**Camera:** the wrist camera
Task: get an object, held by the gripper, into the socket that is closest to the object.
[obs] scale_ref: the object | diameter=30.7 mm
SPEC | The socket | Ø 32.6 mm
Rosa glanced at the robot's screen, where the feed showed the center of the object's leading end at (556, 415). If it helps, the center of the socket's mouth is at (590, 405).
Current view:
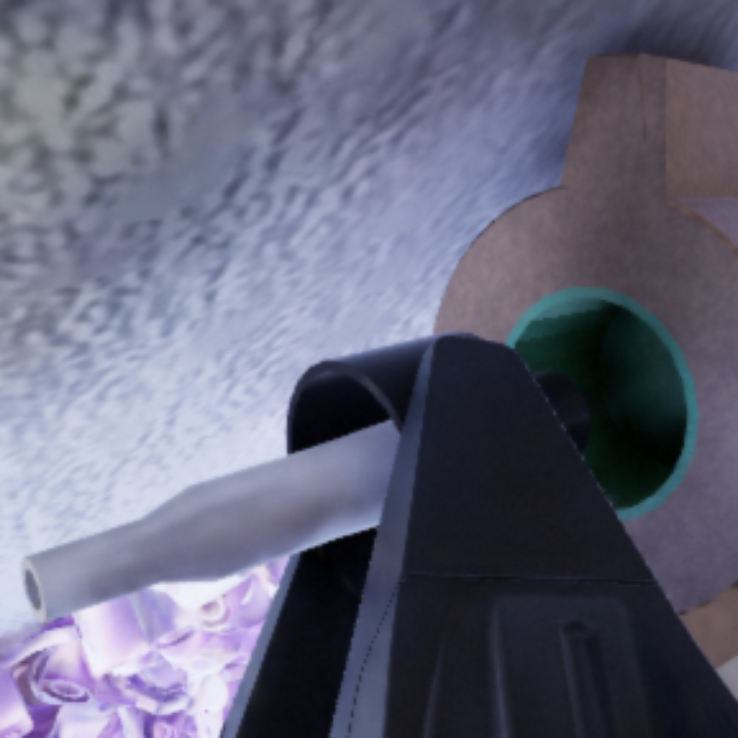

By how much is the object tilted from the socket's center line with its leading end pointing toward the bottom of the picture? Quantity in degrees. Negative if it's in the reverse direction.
-1
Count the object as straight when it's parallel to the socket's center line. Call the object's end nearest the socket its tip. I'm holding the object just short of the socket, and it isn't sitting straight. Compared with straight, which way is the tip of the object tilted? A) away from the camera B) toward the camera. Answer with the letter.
B
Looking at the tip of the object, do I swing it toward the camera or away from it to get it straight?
Away
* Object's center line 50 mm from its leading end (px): (239, 521)
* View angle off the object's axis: 48 degrees
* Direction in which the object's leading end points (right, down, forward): [0.74, -0.19, 0.64]
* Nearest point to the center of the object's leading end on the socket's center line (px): (556, 415)
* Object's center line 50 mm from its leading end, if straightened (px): (282, 500)
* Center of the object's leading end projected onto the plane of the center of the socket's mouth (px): (590, 404)
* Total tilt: 11 degrees
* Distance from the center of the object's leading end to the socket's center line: 0.1 mm
